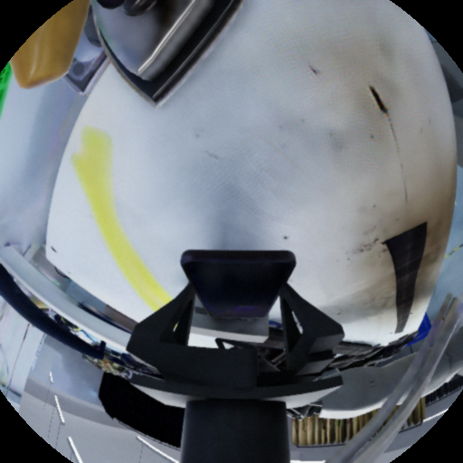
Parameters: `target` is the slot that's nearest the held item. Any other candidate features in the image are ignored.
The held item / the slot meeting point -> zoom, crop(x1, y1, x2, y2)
crop(140, 190, 310, 360)
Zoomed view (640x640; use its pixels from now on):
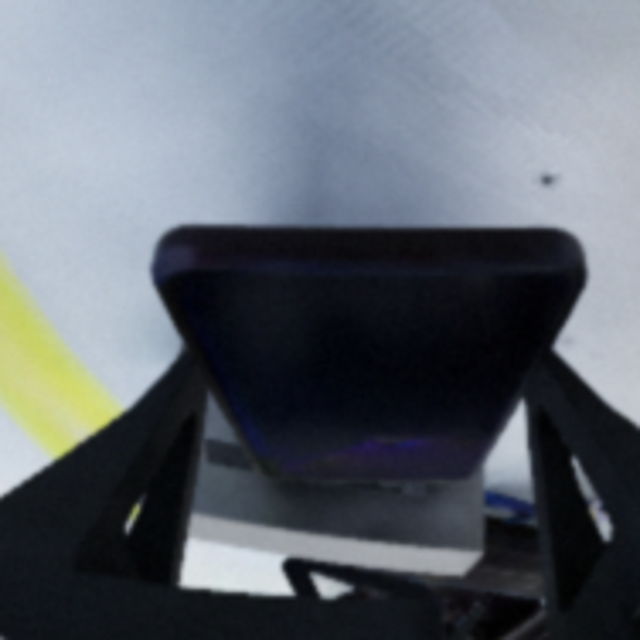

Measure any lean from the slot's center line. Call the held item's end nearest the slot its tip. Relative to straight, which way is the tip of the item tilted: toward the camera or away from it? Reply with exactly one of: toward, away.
away

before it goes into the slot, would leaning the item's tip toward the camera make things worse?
no

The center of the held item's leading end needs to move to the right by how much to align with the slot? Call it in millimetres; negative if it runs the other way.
-20.9

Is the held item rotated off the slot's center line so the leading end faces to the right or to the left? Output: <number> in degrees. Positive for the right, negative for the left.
+5.8

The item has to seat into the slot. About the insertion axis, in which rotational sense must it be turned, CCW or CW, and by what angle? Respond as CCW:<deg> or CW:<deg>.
CW:4.8

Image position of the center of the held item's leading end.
(366, 472)

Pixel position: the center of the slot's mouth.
(307, 467)

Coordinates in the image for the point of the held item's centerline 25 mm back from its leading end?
(366, 455)

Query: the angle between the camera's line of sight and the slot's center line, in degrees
23.9

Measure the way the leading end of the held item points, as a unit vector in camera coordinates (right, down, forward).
[0.02, 0.62, 0.79]

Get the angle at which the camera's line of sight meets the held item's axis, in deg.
13.4

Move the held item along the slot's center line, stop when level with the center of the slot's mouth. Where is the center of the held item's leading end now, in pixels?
(363, 478)

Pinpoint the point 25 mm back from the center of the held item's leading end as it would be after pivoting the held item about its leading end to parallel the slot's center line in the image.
(377, 443)
